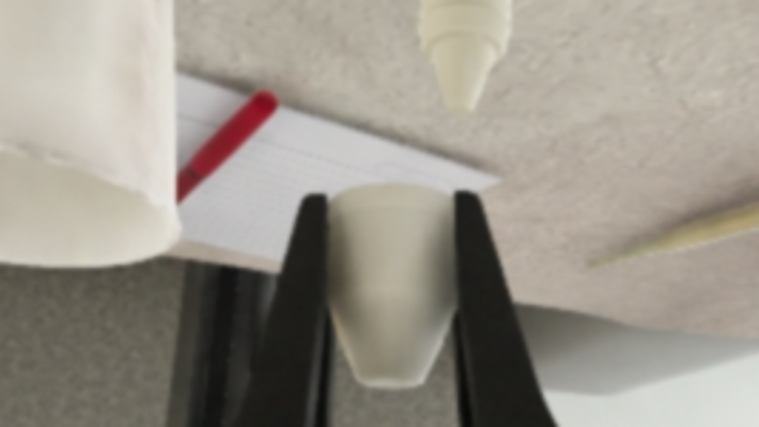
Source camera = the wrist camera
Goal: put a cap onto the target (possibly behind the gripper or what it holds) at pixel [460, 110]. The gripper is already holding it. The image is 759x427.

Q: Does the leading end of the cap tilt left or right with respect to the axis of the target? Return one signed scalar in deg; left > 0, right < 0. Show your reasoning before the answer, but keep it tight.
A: Leading end at x=394, y=206
20 mm back along its center line: x=391, y=342
If it were straight, that would be at x=388, y=342
The difference has a component of 2.8 px right
At about 7.21 px/mm, that's 2.8 / 7.21 = 0.4 mm
Its back end leans asin(0.4 / 20) = 1° that way, so its leading end points left
=> 1

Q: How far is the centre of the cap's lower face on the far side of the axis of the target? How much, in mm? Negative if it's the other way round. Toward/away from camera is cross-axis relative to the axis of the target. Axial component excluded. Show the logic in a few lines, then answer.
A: Leading end at x=394, y=206, target at x=460, y=110
Gap along the axis ≈ 11.9 mm
Pushed straight on, it lands at x=397, y=132
Its miss has a component of 23.7 px away from the camera
Scale that way ≈ 2.96 px/mm
Offset = 23.7 / 2.96 = 8.0 mm
=> 8.0

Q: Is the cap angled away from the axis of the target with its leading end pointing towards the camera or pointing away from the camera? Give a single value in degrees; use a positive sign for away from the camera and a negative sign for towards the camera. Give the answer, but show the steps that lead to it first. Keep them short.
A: Leading end at x=394, y=206
20 mm back along its center line: x=391, y=342
If it were straight, that would be at x=388, y=342
The difference has a component of 0.4 px away from the camera
At about 1.54 px/mm, that's 0.4 / 1.54 = 0.3 mm
Its back end leans asin(0.3 / 20) = 1° that way, so its leading end points towards the camera
=> -1

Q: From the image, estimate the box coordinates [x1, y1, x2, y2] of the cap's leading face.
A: [328, 182, 460, 227]

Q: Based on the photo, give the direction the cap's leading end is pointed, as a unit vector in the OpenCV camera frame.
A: [0.03, -0.94, 0.35]

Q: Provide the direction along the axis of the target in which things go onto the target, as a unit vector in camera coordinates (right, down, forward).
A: [0.05, -0.93, 0.36]
